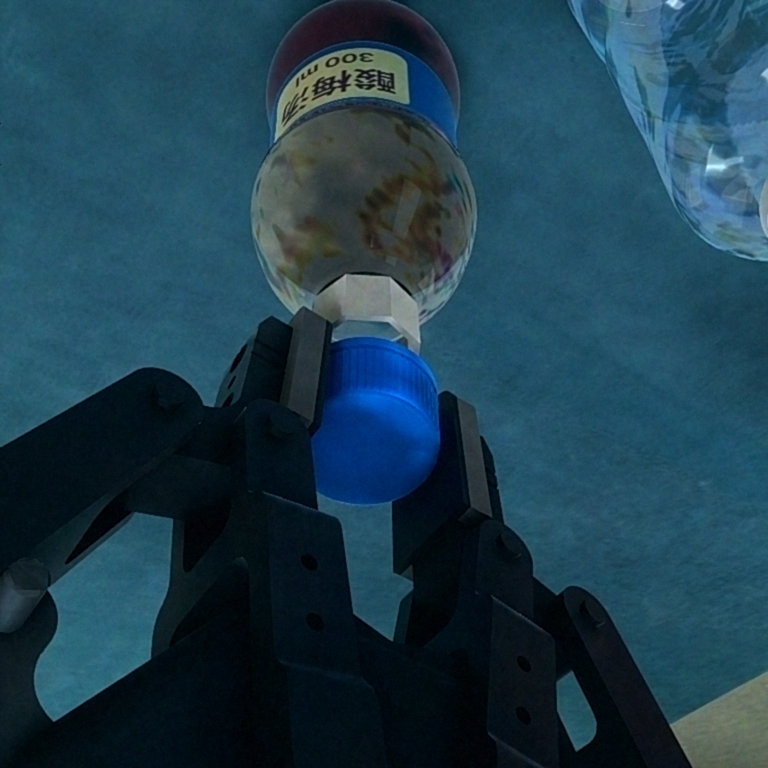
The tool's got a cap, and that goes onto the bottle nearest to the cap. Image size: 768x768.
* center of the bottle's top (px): x=364, y=358
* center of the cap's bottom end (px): x=364, y=397
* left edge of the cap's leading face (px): x=291, y=397
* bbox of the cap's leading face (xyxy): [292, 335, 437, 453]
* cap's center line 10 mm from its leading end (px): x=364, y=427
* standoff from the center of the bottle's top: 11.0 mm
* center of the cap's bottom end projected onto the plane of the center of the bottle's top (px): x=364, y=363

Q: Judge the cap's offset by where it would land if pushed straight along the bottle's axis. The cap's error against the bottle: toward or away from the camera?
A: Away

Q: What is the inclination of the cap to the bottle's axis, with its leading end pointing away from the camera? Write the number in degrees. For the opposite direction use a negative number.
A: +6
